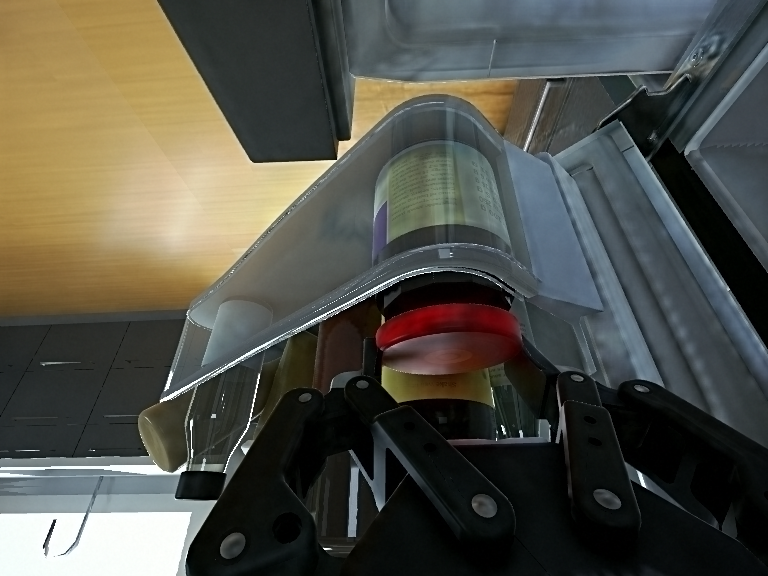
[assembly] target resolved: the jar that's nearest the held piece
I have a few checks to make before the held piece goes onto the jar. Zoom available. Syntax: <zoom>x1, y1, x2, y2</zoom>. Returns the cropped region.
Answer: <zoom>350, 210, 560, 420</zoom>
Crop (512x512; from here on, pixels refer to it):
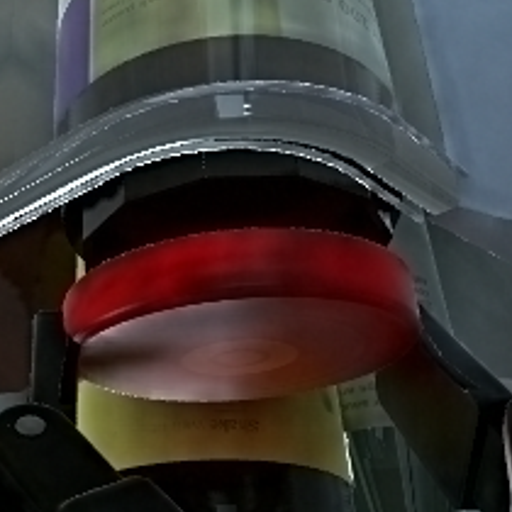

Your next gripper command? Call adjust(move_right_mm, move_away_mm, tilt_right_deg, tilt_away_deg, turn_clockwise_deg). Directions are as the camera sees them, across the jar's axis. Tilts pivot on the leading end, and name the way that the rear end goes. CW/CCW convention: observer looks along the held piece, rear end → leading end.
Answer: adjust(0.8, -4.7, -1, -3, 0)
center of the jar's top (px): (232, 259)
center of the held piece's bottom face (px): (232, 301)
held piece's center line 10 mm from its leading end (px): (238, 353)
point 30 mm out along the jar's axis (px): (249, 417)
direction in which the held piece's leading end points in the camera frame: [-0.02, -0.88, 0.48]
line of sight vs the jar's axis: 63.2 degrees
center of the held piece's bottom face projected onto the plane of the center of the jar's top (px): (229, 270)
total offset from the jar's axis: 4.8 mm
